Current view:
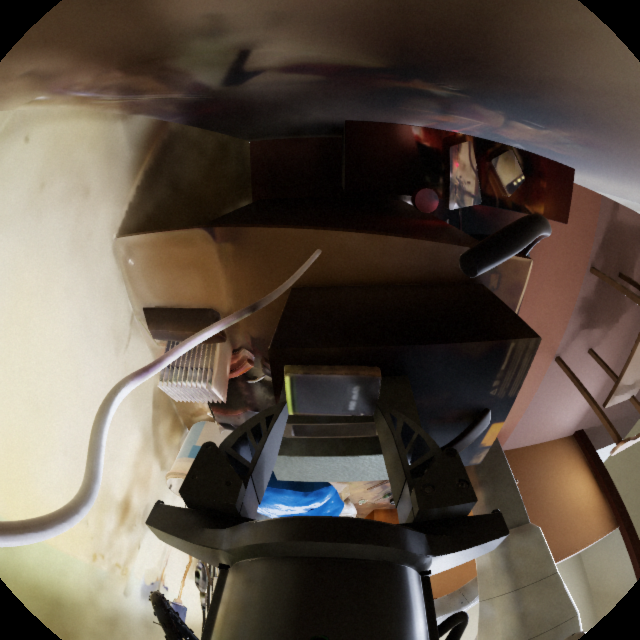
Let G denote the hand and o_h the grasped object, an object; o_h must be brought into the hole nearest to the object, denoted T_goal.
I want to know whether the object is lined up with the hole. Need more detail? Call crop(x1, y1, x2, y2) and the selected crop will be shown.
crop(290, 310, 470, 490)
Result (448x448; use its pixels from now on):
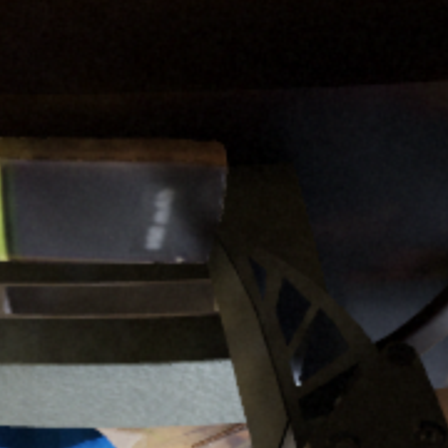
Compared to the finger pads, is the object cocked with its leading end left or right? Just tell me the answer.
right
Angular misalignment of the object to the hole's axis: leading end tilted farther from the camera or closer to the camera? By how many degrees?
1° farther
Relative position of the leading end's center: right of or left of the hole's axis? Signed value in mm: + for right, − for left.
-0.4
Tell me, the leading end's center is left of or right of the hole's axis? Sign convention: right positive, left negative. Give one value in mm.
-0.4
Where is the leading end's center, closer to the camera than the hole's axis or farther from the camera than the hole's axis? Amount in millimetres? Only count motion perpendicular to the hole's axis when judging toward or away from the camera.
1.9 mm closer
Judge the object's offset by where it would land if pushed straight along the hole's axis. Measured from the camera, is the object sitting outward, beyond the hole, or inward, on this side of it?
Inward
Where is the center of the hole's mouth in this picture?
(110, 300)
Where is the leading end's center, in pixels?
(105, 257)
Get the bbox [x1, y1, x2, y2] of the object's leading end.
[10, 247, 209, 266]
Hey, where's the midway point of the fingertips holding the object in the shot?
(103, 222)
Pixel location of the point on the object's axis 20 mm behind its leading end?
(102, 204)
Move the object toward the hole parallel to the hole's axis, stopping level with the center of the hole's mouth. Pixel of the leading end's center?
(109, 305)
